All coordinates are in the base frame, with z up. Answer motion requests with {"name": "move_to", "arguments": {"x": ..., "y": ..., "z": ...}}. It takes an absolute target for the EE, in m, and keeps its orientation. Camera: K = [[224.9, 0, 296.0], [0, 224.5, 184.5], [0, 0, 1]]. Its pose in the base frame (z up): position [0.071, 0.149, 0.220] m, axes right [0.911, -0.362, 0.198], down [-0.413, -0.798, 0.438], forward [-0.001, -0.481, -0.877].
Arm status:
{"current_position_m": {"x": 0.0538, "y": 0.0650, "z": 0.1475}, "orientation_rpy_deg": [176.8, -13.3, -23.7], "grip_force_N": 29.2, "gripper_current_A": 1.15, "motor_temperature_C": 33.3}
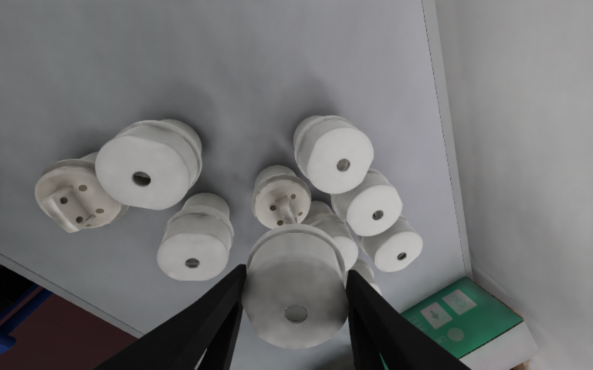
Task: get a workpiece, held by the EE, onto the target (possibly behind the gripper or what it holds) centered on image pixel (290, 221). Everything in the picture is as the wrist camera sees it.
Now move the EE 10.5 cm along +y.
{"name": "move_to", "arguments": {"x": 0.0538, "y": 0.1700, "z": 0.1475}}
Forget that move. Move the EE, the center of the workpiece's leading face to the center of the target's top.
{"name": "move_to", "arguments": {"x": 0.0579, "y": 0.0634, "z": 0.1064}}
